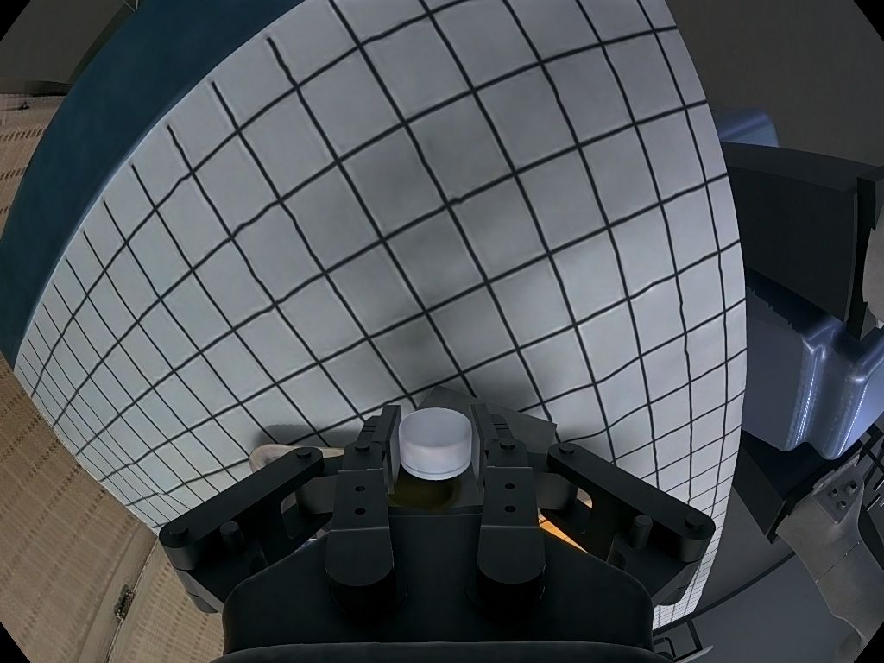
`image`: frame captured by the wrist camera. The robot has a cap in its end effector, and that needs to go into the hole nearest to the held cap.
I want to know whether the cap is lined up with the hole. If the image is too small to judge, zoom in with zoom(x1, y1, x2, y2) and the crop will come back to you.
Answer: zoom(340, 400, 500, 560)
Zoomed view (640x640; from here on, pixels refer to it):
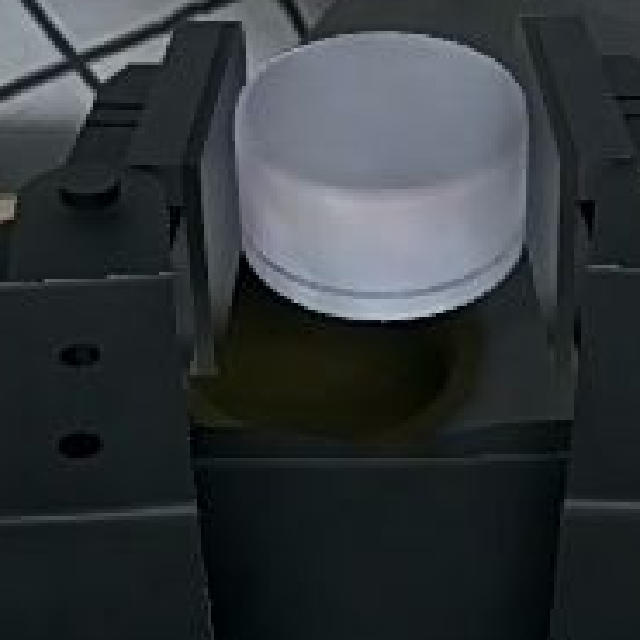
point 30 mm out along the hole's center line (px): (333, 139)
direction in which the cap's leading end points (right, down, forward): [0.01, 0.95, 0.32]
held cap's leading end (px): (383, 228)
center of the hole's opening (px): (315, 326)

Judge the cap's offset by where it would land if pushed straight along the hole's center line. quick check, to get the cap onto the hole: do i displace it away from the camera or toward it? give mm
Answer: toward the camera, 2 mm
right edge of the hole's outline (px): (459, 342)
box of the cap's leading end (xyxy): [240, 147, 525, 321]

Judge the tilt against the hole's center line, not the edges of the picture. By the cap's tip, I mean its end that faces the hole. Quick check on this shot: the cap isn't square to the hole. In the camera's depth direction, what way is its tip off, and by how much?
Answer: Toward the camera, 8°

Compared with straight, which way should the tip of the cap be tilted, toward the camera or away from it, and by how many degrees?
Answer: Away from the camera, 8°
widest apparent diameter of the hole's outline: 290 px
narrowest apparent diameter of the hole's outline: 216 px
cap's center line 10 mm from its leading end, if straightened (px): (392, 163)

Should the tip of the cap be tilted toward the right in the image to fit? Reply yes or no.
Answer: no
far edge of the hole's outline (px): (329, 224)
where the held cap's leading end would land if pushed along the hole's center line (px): (370, 318)
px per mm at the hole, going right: 8.8
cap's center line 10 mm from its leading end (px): (381, 154)
